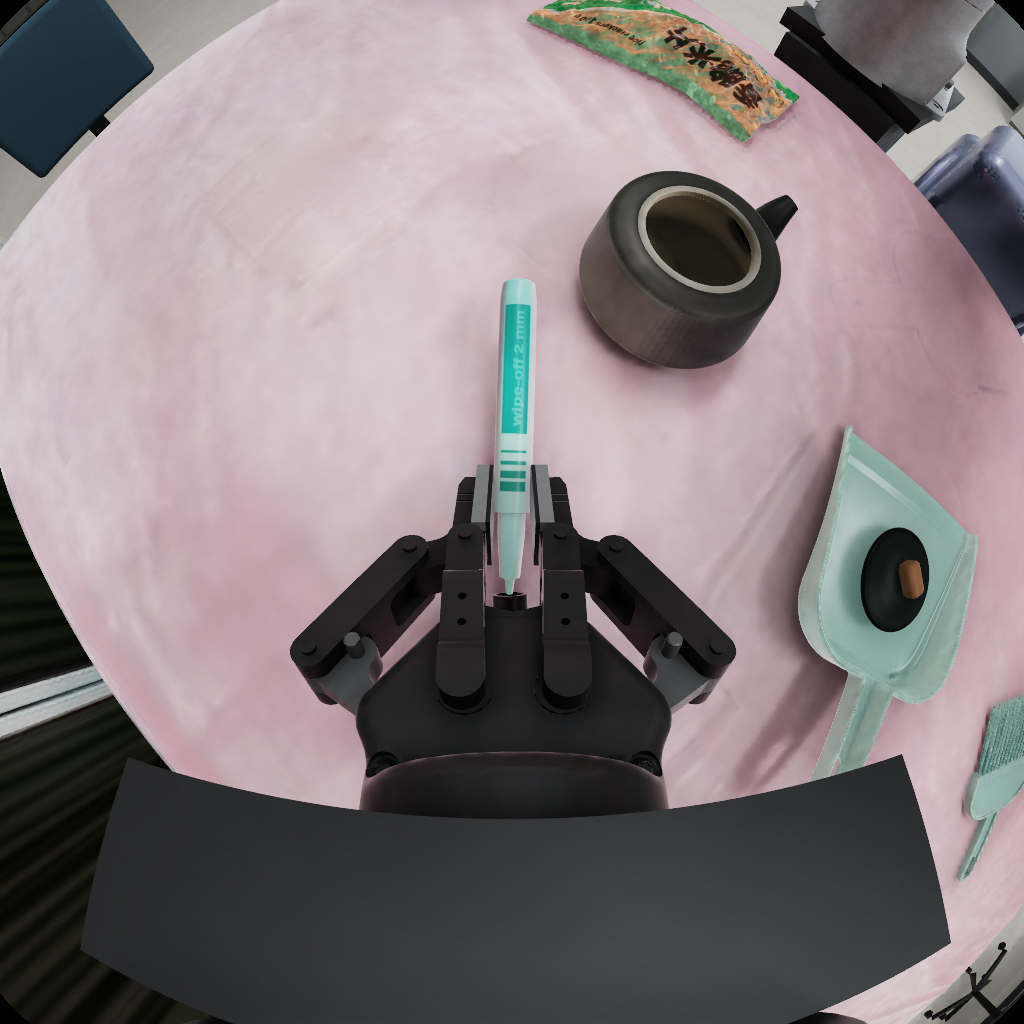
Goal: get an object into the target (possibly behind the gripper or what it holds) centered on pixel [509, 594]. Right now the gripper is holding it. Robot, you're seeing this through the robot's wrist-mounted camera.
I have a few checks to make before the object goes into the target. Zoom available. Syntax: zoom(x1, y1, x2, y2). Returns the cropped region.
zoom(450, 510, 550, 610)
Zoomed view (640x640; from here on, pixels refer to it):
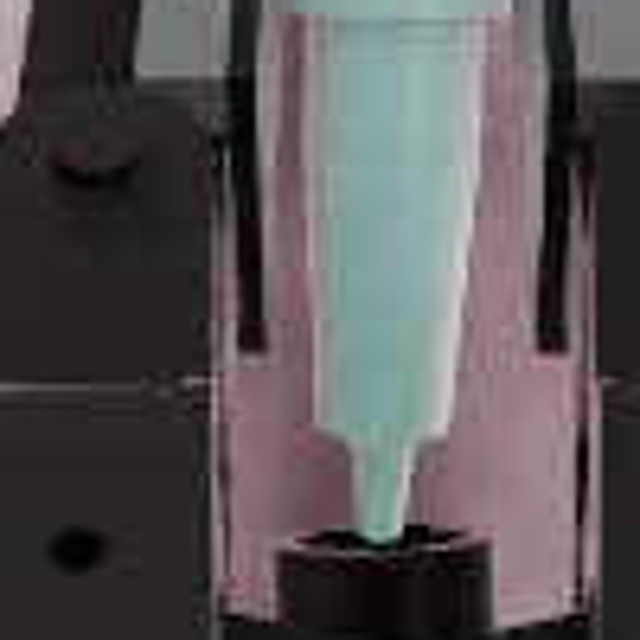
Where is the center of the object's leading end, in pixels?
[379, 539]
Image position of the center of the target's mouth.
[381, 538]
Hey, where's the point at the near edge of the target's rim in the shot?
[381, 550]
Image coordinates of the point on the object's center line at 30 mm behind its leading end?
[393, 111]
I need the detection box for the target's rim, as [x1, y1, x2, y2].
[296, 527, 465, 550]
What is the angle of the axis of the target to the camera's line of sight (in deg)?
82°
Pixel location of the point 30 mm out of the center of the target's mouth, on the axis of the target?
[365, 120]
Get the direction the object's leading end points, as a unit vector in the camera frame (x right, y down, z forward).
[-0.03, 0.99, 0.10]
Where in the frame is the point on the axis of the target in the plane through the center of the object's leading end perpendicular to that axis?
[380, 526]
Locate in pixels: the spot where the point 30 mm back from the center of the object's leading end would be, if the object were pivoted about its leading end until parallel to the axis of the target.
[362, 107]
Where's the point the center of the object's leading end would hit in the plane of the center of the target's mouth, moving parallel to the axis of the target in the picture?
[379, 552]
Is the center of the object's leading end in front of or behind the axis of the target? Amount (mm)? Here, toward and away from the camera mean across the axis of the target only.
Hard to tell from this view: probably between 13.0 mm in front and 1.0 mm behind. A closer look or another angle would help.
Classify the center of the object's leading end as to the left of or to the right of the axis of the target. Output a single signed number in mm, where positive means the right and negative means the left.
-0.2
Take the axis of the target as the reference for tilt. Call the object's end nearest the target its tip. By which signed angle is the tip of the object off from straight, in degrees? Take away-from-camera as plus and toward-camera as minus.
+8°
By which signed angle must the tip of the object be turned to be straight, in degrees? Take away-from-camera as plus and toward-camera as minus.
-8°
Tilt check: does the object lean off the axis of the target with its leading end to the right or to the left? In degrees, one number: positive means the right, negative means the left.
-4
